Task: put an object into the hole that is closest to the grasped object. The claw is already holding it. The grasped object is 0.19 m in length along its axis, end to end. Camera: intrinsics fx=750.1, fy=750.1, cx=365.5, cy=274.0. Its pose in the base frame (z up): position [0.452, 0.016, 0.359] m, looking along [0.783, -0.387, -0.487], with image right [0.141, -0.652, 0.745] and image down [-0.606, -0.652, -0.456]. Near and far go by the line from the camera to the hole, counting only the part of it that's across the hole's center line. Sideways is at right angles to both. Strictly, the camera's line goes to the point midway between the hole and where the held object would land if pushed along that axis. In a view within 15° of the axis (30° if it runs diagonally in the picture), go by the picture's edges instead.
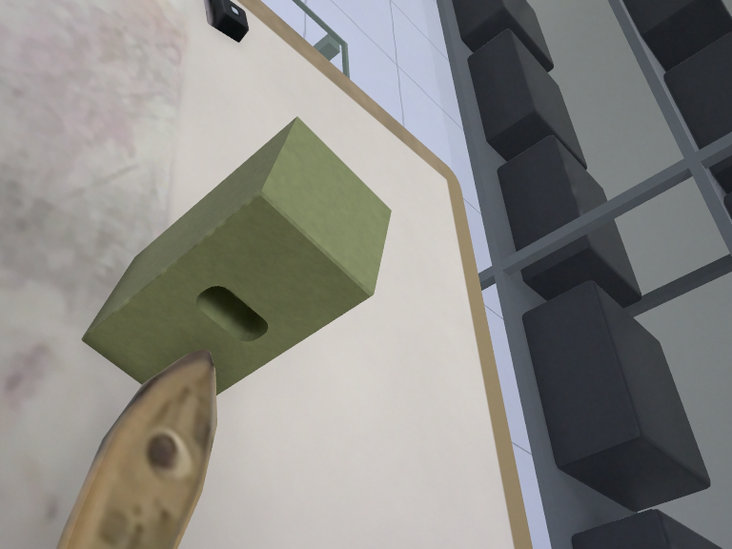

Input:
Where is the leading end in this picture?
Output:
(202, 354)
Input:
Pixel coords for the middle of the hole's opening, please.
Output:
(232, 314)
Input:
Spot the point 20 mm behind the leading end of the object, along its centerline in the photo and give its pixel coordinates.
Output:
(177, 415)
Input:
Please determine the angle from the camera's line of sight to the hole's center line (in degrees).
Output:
45
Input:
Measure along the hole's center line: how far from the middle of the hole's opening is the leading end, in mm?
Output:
11.0 mm
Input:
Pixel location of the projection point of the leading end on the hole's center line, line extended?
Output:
(218, 344)
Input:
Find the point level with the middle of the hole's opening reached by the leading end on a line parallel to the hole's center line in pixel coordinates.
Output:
(216, 323)
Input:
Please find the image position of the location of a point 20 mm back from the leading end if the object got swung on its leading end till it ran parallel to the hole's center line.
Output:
(174, 417)
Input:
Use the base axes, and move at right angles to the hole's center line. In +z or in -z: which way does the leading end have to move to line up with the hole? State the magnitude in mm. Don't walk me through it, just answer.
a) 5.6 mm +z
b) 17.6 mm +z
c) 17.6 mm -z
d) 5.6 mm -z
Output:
a
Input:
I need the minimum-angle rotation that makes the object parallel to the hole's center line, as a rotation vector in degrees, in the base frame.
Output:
[0, -3, 0]
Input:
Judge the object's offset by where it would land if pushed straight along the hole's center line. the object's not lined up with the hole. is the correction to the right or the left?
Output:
to the right
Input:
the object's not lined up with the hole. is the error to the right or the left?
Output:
to the left
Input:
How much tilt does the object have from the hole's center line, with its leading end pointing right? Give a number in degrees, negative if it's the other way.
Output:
-1
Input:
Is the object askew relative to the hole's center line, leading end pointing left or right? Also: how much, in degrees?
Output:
1° left
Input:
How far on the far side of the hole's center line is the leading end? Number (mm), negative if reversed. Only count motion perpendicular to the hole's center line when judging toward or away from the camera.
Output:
5.0
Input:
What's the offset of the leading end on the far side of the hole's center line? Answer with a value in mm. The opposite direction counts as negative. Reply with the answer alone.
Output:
5.0
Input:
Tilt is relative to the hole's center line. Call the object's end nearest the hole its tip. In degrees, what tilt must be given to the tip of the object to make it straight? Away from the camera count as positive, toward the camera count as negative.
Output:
-3°
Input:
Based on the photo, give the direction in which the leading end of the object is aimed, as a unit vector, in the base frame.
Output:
[1.00, -0.01, -0.06]
